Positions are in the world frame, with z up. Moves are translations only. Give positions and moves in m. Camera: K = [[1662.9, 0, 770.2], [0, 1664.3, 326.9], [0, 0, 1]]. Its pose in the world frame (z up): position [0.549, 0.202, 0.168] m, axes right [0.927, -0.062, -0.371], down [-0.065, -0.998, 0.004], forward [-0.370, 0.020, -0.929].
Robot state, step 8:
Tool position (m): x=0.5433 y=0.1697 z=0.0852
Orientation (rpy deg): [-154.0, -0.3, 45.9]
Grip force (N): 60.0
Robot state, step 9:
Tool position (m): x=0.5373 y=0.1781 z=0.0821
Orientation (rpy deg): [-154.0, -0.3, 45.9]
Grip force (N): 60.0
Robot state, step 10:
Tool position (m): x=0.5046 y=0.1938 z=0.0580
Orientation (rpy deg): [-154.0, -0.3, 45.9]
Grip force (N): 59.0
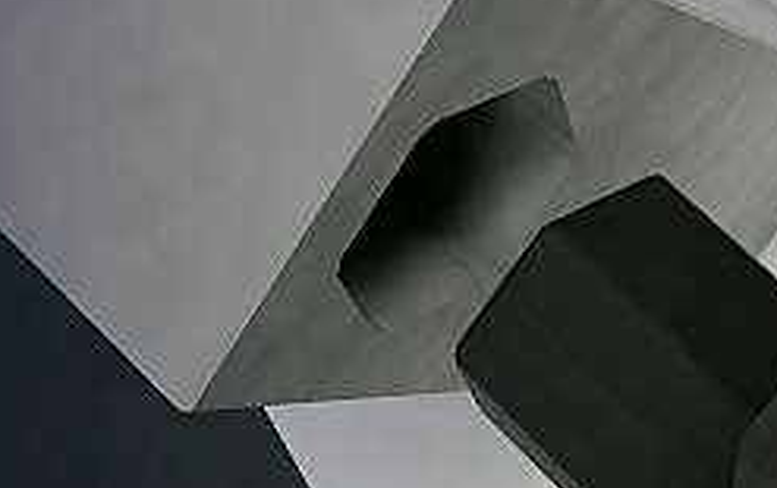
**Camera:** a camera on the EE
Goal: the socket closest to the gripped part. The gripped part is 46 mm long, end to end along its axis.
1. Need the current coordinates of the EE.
x=0.5046 y=0.1938 z=0.0580

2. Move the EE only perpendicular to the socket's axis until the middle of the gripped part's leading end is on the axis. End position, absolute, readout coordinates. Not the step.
x=0.5044 y=0.1935 z=0.0582
